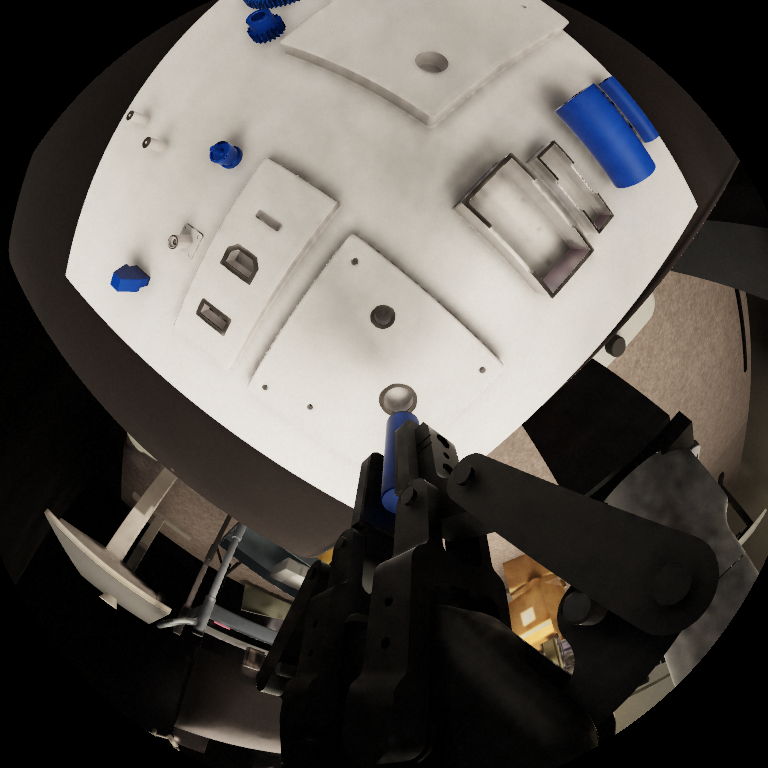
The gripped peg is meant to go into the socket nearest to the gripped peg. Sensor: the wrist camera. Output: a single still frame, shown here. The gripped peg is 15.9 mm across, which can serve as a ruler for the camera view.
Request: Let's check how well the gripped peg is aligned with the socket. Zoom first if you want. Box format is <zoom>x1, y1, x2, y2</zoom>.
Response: <zoom>360, 360, 460, 460</zoom>
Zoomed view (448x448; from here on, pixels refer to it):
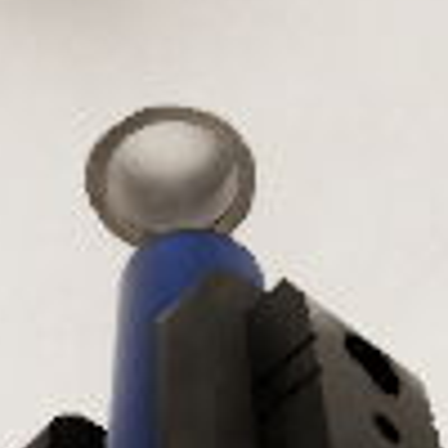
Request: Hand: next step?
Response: Move the gripped peg 1.7 mm left and 2.3 mm away from the camera. Then guide it straight in.
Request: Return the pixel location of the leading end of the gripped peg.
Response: (191, 288)
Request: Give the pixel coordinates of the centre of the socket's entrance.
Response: (172, 182)
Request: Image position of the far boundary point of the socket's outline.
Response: (175, 239)
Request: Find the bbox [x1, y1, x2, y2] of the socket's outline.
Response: [106, 123, 238, 238]
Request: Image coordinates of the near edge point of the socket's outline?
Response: (169, 121)
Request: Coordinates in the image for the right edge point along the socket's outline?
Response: (239, 179)
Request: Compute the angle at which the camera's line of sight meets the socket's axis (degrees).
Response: 28.8
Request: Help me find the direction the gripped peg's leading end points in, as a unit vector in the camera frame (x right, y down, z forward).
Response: [0.05, -0.44, 0.90]
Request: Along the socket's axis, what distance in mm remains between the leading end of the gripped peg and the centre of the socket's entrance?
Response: 28.3 mm
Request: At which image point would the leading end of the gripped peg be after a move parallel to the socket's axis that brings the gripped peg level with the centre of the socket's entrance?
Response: (185, 165)
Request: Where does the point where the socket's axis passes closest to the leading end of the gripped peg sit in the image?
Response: (176, 306)
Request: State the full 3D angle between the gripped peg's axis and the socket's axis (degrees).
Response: 1.2
